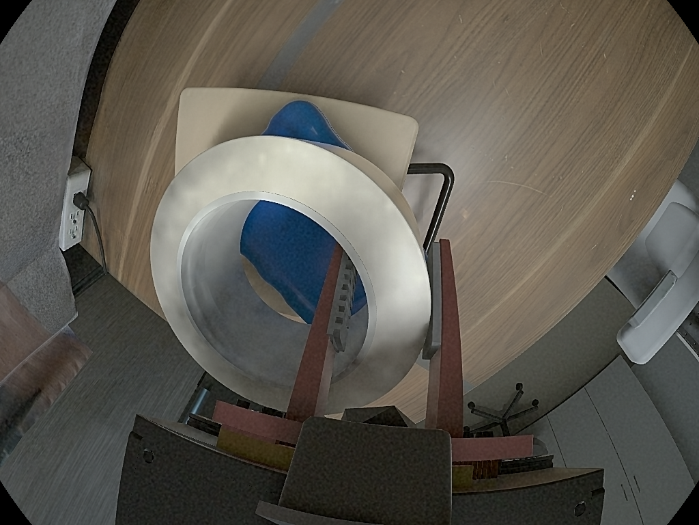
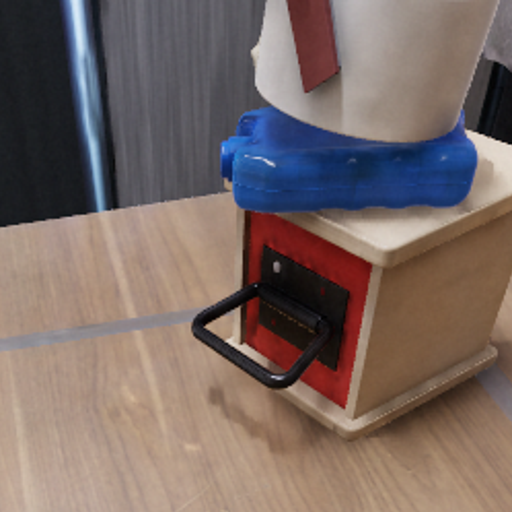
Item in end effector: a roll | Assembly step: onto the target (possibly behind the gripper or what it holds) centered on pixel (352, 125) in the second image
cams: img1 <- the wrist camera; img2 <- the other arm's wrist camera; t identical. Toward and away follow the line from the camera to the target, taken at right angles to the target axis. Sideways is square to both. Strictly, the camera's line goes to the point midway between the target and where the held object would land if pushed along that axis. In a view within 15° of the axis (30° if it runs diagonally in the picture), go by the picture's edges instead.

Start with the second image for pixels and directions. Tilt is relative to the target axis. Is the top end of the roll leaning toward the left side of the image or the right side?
Right side
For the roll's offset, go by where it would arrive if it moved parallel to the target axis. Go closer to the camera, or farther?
Closer.
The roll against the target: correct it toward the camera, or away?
toward the camera
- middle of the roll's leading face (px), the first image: (306, 262)
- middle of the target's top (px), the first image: (316, 247)
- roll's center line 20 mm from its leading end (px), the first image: (291, 278)
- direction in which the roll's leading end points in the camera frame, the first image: [0.18, -0.35, 0.92]
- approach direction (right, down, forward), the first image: [0.08, -0.46, 0.88]
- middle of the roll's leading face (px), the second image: (354, 98)
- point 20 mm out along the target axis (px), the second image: (359, 73)
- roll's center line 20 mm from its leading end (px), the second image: (366, 45)
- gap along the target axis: 0.93 cm
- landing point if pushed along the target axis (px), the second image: (350, 121)
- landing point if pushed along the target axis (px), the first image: (309, 254)
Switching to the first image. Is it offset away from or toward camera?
Away
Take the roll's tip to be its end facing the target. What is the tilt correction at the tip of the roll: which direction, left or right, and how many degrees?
Left, 8°
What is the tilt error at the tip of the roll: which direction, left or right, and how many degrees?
Right, 8°
